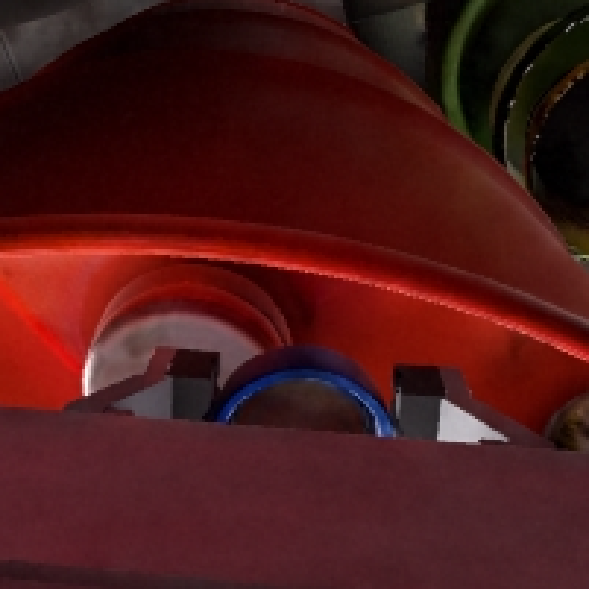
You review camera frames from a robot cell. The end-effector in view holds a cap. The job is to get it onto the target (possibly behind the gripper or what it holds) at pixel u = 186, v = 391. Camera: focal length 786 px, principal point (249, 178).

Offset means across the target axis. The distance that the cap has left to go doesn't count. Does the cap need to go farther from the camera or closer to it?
Farther from the camera, by 6.6 mm.
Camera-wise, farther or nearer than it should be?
Nearer
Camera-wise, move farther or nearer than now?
Farther
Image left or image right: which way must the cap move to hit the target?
Image left
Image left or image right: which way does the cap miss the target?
Image right
